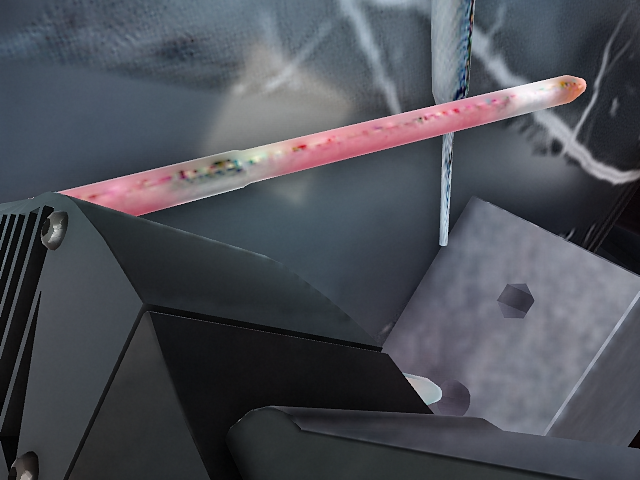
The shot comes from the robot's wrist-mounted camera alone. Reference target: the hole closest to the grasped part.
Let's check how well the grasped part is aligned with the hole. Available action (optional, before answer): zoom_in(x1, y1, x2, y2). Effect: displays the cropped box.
zoom_in(400, 350, 500, 450)
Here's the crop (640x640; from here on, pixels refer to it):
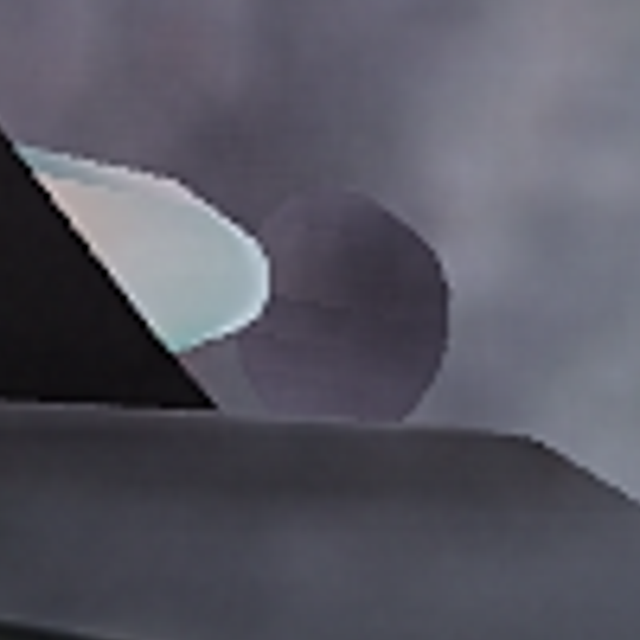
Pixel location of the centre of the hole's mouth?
(339, 311)
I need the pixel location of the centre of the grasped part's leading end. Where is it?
(233, 280)
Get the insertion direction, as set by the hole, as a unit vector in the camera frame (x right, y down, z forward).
[0.74, 0.30, 0.61]
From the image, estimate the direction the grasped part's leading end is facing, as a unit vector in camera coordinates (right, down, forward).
[0.78, 0.29, 0.55]
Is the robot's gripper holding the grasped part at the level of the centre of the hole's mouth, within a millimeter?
no
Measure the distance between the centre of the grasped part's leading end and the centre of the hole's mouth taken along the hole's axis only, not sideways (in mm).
4.5 mm
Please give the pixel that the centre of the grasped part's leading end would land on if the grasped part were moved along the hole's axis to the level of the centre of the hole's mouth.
(295, 292)
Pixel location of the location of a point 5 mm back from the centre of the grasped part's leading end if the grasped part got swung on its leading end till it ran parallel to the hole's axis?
(161, 266)
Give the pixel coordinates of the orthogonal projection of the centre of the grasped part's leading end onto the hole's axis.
(277, 299)
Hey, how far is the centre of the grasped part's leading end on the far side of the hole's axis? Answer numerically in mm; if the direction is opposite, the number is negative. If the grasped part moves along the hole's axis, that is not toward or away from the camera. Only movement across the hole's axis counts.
2.4
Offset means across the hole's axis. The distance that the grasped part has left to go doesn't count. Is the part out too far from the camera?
Yes
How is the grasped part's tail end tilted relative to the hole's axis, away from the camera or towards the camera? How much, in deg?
away, 4°
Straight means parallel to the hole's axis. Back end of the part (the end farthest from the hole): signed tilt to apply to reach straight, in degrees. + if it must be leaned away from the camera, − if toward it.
-4°
